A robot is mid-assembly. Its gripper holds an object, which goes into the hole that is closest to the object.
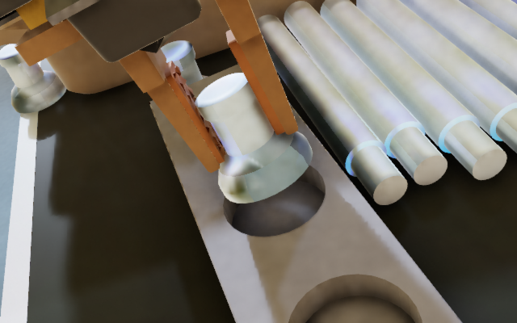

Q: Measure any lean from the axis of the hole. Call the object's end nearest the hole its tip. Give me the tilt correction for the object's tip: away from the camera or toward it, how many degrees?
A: Away from the camera, 13°
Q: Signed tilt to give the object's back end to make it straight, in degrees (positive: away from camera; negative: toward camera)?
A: -13°
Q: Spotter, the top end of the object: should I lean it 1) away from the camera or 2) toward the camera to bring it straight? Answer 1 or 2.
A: 2
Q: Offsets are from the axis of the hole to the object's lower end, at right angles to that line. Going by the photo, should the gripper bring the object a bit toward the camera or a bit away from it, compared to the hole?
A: A bit toward the camera, 4.8 mm.
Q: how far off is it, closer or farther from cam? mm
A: farther, 4.8 mm
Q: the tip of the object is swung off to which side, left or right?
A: right
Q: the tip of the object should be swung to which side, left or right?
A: left
